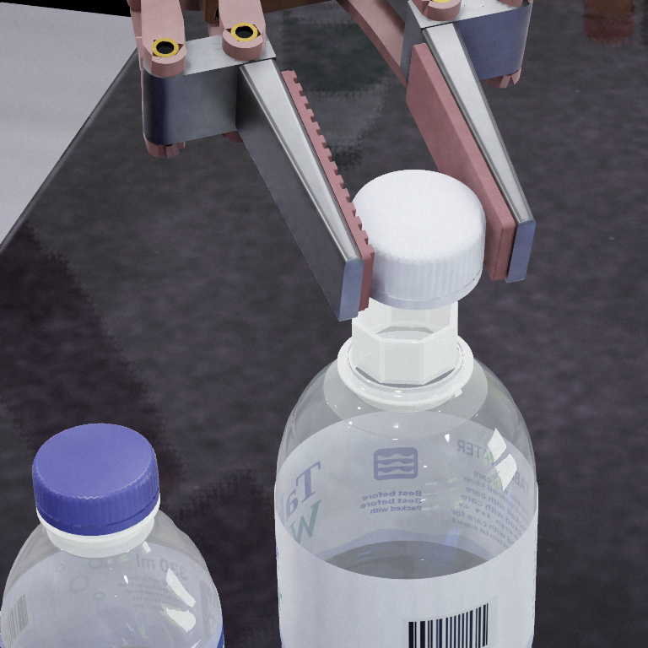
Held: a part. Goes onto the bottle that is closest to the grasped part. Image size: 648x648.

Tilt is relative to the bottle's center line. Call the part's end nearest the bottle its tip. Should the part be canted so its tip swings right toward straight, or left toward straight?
Right

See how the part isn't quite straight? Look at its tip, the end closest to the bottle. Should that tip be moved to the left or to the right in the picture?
Right

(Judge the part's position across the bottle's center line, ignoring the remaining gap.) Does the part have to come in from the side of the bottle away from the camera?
No

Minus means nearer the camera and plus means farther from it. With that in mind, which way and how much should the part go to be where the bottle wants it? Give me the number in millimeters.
+0.9 mm

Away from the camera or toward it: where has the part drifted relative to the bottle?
Toward it

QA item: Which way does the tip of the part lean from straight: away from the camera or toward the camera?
The tip leans 9° away from the camera.

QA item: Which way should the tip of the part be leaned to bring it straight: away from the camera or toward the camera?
The tip should be leaned 9° toward the camera.

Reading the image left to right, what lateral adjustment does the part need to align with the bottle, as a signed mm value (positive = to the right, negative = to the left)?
-2.2 mm

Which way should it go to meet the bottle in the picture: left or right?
Left

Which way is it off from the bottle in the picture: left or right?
Right
